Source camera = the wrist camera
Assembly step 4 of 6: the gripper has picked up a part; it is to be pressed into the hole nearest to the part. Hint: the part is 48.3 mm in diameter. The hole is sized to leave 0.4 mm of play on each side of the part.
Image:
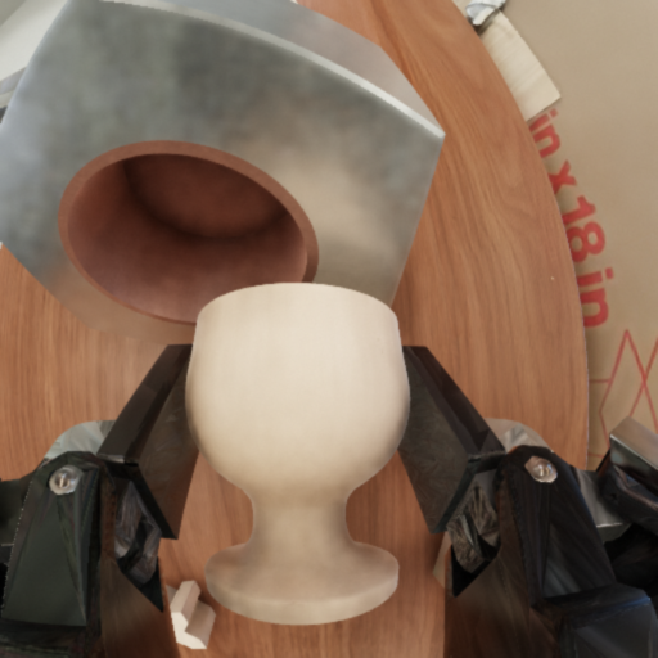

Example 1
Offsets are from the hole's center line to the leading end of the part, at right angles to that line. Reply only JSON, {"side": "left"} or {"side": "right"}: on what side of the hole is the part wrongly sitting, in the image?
{"side": "right"}
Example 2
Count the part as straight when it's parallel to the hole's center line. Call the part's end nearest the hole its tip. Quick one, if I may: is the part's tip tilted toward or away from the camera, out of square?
Toward
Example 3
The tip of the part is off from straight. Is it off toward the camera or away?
toward
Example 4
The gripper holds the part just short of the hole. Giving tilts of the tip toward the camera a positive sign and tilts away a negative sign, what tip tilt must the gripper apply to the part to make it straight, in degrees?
-6°
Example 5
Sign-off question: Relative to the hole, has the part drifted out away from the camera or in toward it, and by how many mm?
Out away from the camera, 15 mm
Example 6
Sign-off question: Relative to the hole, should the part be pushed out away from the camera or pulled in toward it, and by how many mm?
In toward the camera, 15 mm
